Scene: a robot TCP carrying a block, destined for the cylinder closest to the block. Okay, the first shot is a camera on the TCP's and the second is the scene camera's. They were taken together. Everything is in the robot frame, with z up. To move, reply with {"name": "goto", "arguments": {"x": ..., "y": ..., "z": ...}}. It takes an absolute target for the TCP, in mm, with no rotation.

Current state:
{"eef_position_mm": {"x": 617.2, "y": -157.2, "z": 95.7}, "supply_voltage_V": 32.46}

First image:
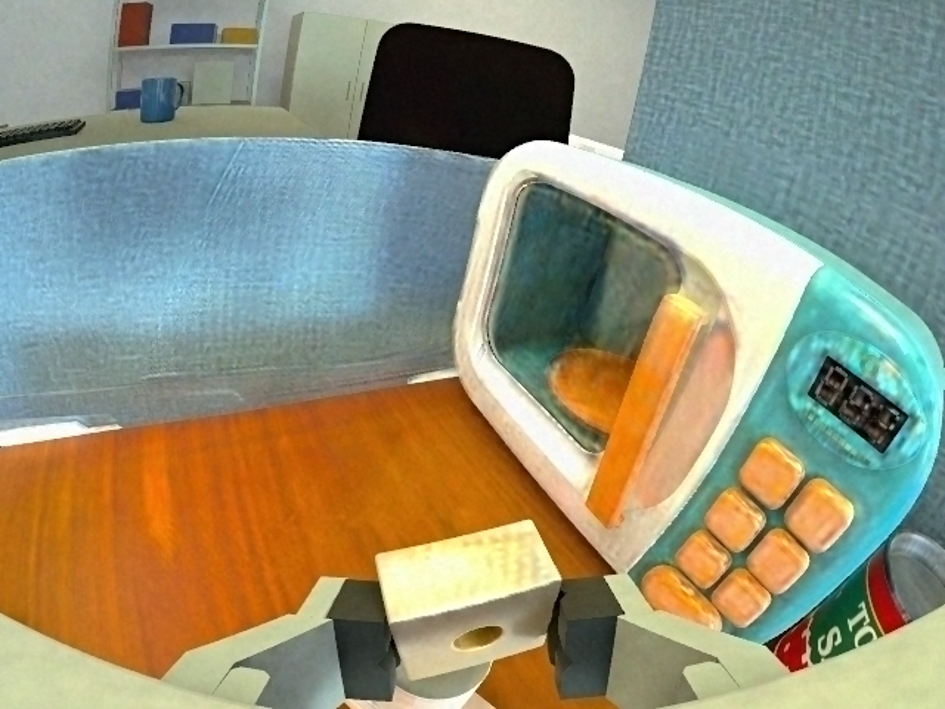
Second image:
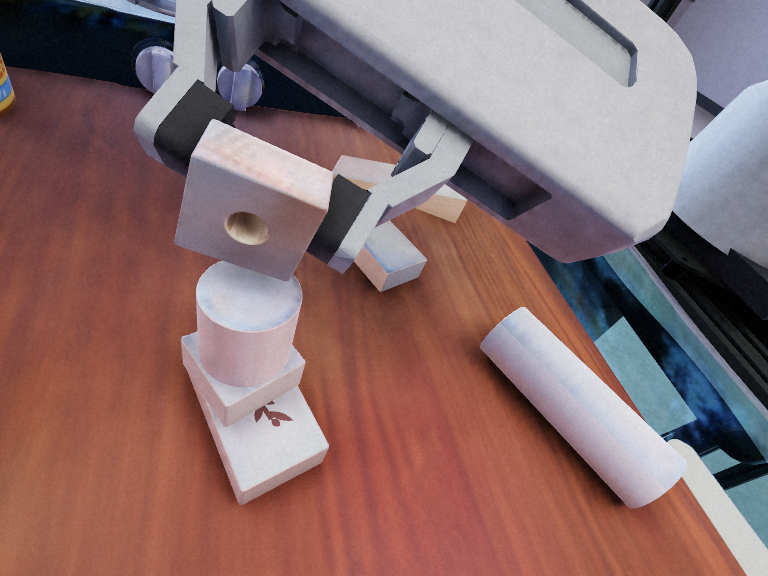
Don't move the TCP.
{"name": "goto", "arguments": {"x": 617.2, "y": -157.2, "z": 95.7}}
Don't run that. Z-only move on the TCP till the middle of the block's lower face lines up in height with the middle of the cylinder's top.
{"name": "goto", "arguments": {"x": 617.2, "y": -157.2, "z": 83.2}}
